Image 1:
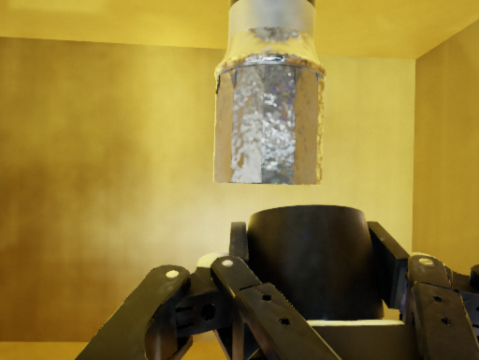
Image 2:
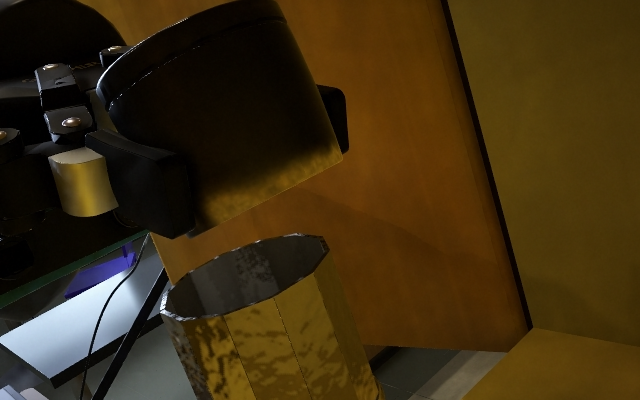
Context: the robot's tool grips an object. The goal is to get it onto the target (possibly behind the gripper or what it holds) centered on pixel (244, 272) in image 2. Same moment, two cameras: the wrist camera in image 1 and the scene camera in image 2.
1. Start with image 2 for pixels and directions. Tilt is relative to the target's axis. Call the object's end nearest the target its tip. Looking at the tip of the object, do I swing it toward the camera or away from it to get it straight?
Away

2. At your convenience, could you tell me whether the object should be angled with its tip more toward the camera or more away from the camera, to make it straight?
Away

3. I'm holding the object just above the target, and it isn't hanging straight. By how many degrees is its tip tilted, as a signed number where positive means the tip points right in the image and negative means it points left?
6°

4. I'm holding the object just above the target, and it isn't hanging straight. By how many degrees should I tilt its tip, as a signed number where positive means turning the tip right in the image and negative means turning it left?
-6°

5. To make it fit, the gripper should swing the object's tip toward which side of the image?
Left

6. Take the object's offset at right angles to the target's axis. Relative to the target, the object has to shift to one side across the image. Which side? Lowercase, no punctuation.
left

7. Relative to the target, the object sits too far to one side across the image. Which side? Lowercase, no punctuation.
right

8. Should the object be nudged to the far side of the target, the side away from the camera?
No
